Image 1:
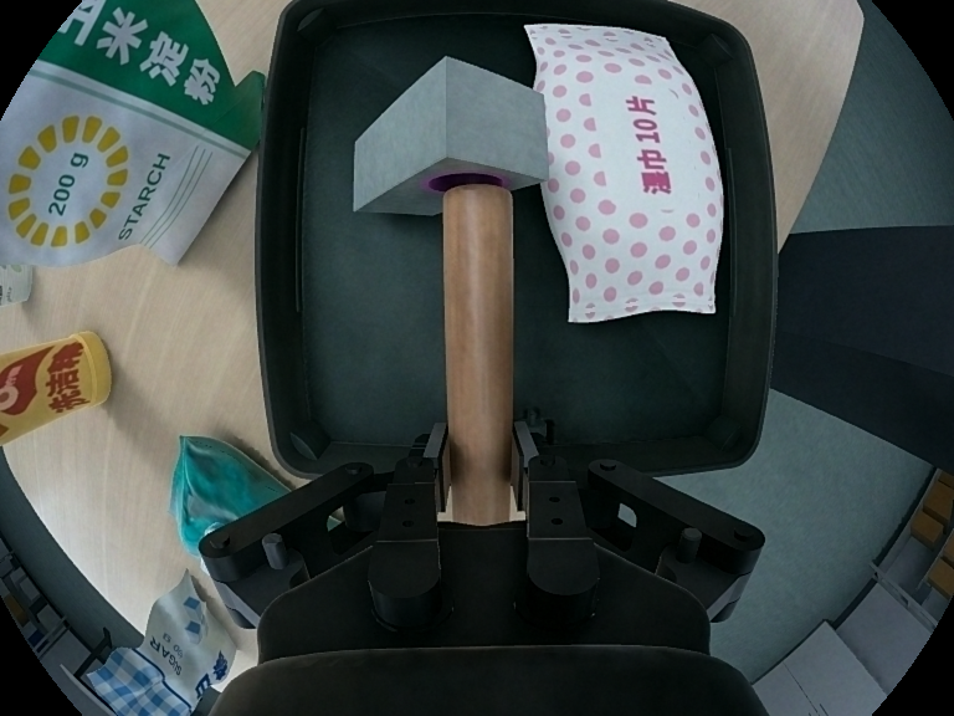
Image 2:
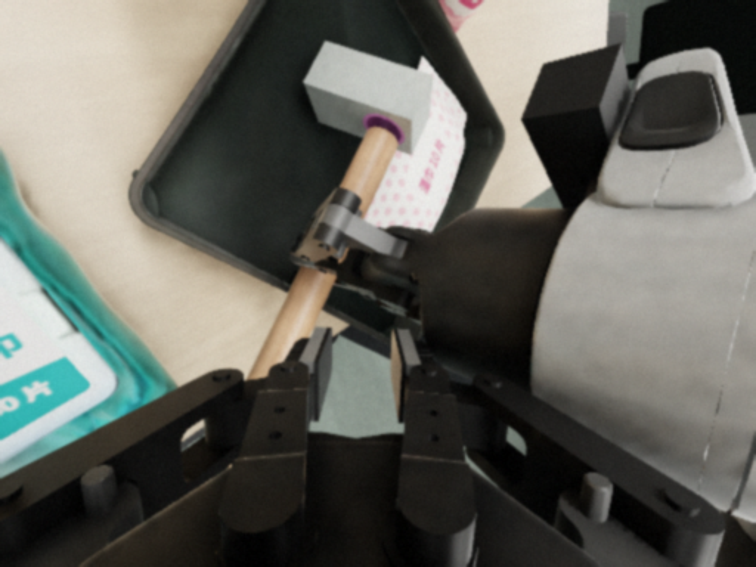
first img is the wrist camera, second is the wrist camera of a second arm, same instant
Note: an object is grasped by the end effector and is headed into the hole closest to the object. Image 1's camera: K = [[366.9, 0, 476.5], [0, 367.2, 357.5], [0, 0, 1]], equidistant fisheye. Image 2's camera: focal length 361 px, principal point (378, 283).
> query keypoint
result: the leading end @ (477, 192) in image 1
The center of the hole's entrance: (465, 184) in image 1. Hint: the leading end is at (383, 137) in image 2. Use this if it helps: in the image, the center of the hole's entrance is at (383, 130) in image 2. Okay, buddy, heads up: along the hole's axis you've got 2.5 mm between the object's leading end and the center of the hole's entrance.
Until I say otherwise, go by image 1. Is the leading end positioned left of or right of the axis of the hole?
right
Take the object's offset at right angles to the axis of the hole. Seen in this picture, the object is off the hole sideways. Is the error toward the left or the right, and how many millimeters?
Toward the right, 4.2 mm
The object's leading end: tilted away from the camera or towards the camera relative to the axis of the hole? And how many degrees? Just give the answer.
1 degree away
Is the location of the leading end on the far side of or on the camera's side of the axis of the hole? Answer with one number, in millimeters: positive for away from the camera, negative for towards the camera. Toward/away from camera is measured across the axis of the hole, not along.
2.9
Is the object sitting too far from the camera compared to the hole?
Yes
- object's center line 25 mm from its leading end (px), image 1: (478, 258)
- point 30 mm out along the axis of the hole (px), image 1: (467, 264)
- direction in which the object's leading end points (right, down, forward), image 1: [-0.01, -0.98, -0.18]
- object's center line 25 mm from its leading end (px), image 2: (369, 166)
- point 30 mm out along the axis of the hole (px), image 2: (366, 165)
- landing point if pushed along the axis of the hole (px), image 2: (384, 134)
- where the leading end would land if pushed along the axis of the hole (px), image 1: (477, 185)
